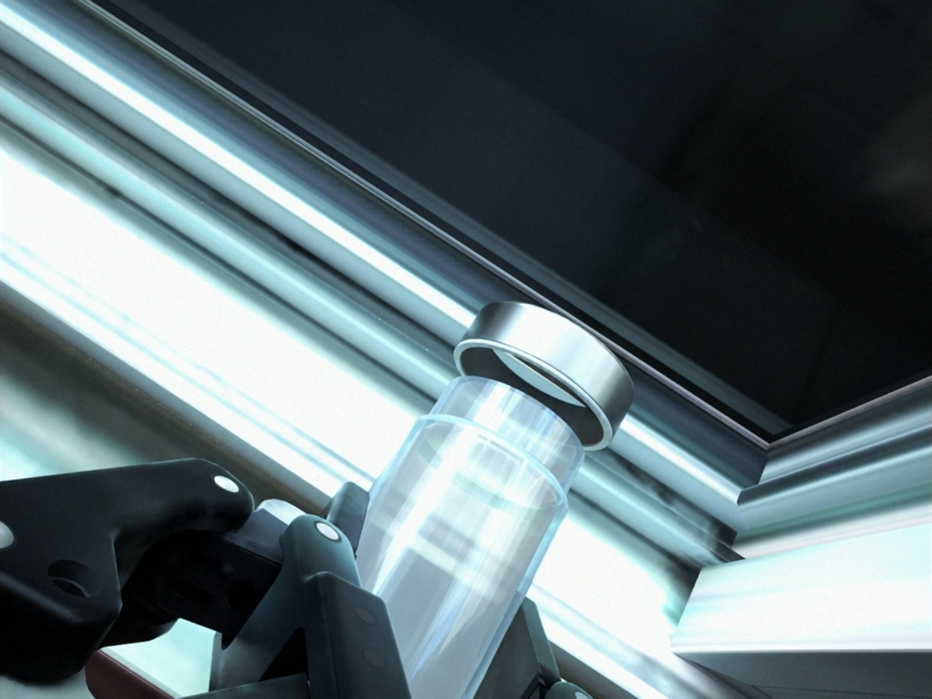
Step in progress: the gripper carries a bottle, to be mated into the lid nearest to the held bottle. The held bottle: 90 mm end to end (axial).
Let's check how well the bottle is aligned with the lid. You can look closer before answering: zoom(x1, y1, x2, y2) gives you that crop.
zoom(250, 190, 720, 660)
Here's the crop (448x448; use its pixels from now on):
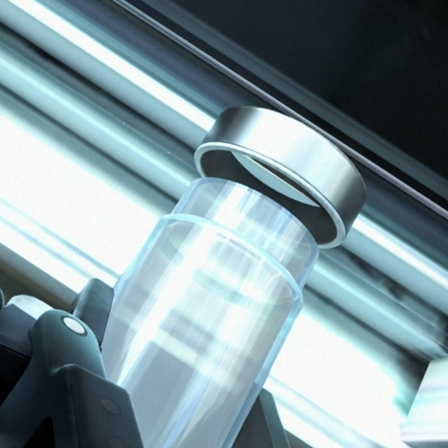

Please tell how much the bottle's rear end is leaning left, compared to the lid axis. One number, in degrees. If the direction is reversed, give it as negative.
-1.4

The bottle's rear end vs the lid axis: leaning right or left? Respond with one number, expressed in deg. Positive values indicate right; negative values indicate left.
1.4

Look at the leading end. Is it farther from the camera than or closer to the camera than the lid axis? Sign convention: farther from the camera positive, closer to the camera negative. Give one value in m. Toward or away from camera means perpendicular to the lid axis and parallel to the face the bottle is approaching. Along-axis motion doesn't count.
0.005

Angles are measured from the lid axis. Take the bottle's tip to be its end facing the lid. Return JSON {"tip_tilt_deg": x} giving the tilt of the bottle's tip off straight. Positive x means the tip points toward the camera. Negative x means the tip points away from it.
{"tip_tilt_deg": -4.8}

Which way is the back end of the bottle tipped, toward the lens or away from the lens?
Toward the lens
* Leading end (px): (251,223)
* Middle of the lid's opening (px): (266,198)
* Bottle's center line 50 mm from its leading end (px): (153,396)
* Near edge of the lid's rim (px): (282,172)
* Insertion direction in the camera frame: [0.52, -0.78, 0.36]
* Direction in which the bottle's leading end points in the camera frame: [0.48, -0.76, 0.44]
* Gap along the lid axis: 0.006 m
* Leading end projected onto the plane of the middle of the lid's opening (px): (263,204)
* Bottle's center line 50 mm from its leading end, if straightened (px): (147,395)
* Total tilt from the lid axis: 5.0 degrees
